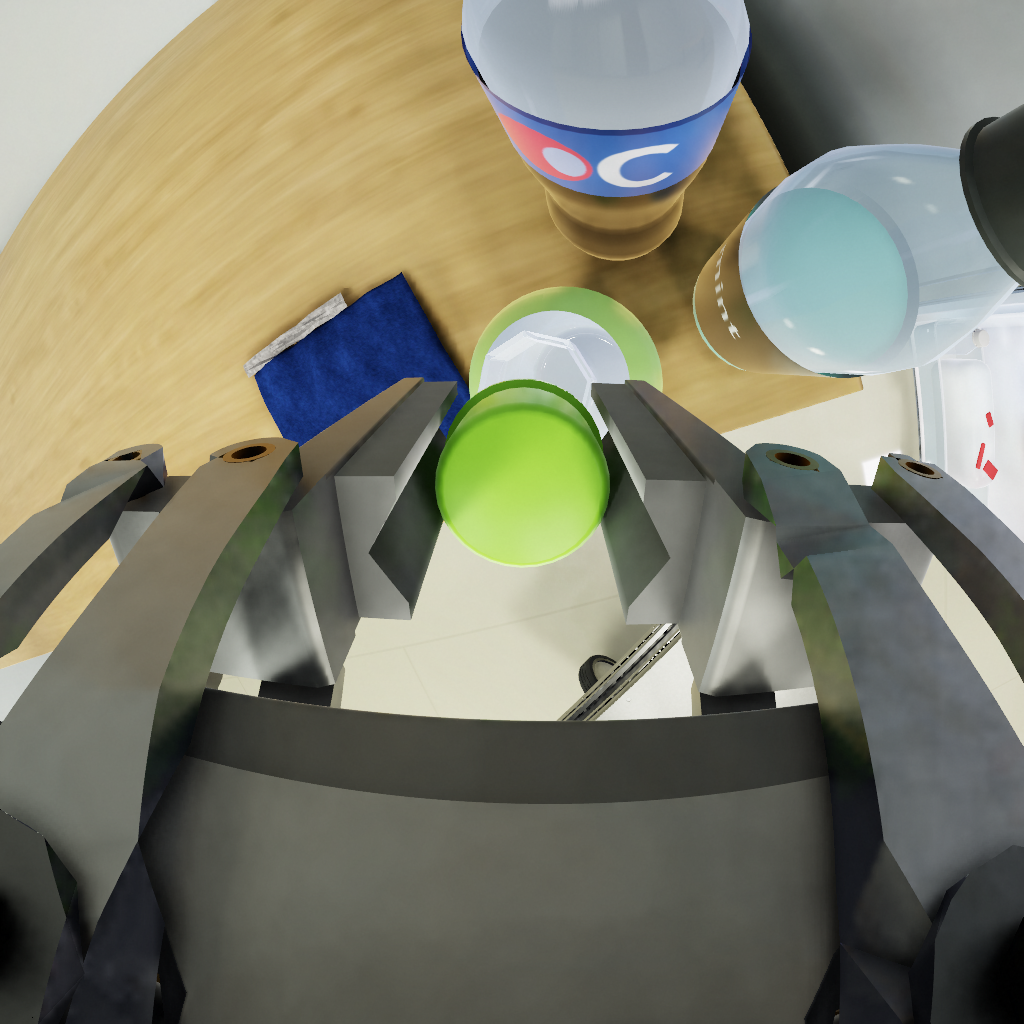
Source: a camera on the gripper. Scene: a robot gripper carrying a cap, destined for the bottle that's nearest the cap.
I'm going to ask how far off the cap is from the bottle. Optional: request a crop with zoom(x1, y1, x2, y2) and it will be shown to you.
zoom(370, 260, 720, 610)
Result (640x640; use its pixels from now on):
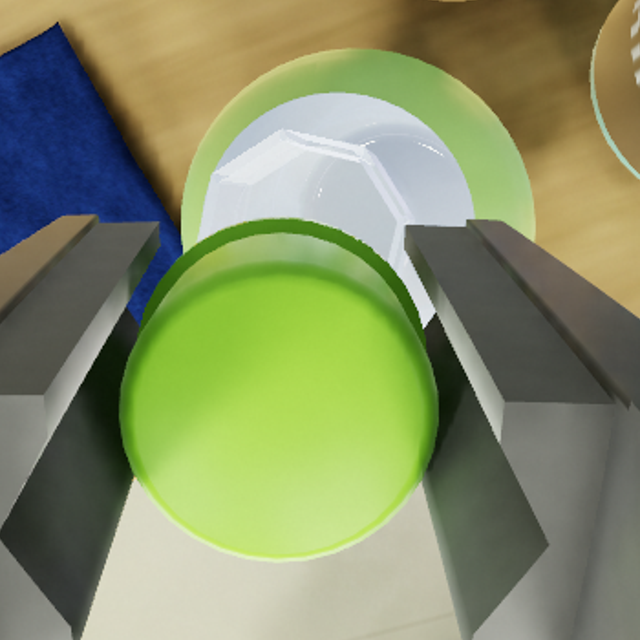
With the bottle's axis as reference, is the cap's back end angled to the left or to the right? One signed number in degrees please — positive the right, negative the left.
9
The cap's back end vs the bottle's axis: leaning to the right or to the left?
Right
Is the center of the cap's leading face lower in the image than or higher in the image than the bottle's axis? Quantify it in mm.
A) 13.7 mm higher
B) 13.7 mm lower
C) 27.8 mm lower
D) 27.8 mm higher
B
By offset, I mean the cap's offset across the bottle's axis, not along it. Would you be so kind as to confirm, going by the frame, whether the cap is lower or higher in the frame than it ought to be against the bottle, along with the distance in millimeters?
Lower, 13.7 mm
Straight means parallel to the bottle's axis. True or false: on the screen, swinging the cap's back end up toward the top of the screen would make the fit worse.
False
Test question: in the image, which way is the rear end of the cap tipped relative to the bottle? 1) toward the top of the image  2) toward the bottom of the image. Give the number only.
2
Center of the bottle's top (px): (299, 236)
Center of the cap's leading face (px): (281, 359)
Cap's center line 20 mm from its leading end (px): (278, 415)
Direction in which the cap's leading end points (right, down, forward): [0.04, -0.37, 0.93]
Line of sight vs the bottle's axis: 9°
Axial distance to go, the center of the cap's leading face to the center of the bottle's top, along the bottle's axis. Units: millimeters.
Can't tell exactly when looking along the axis: probably 6 to 18 mm. A side view would help.
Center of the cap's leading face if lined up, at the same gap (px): (285, 239)
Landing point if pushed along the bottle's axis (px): (295, 346)
